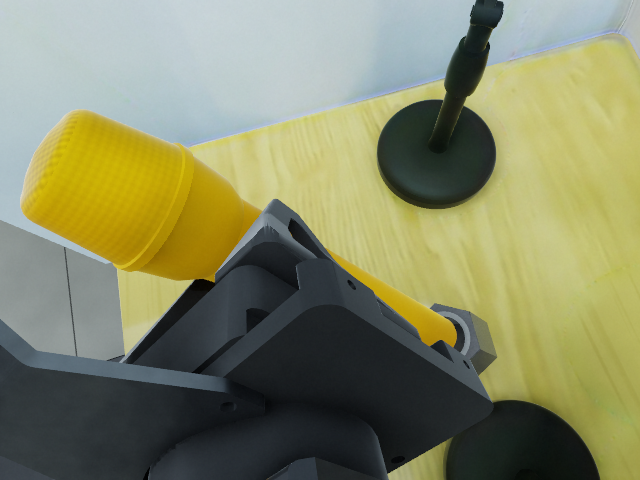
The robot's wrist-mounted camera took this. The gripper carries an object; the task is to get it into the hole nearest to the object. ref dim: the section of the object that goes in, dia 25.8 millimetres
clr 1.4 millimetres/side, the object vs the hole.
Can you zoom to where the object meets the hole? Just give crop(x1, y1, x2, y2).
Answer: crop(390, 270, 490, 370)
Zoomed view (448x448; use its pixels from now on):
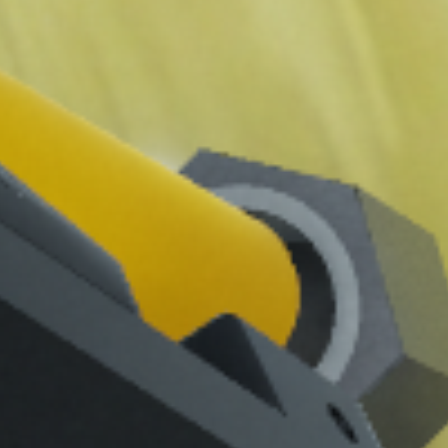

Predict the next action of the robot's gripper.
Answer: Tilt the object's tail end 7° toward the viewer, pivoting on its leading end. Then guide it straight in.

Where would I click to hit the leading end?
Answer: [227, 299]

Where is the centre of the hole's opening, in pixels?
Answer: [237, 305]

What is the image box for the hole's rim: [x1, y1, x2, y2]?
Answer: [146, 208, 335, 405]

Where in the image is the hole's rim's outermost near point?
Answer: [328, 345]

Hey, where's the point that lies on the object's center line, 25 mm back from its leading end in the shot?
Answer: [138, 259]

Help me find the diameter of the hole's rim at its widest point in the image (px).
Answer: 198 px

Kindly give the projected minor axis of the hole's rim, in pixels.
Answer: 189 px

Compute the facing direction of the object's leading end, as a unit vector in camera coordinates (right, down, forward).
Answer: [0.68, 0.37, 0.64]

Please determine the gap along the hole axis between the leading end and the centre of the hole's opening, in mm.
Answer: 3.5 mm

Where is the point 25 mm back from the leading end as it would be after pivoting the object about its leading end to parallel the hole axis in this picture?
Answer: [156, 268]

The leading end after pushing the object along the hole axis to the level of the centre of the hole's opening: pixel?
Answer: [236, 303]
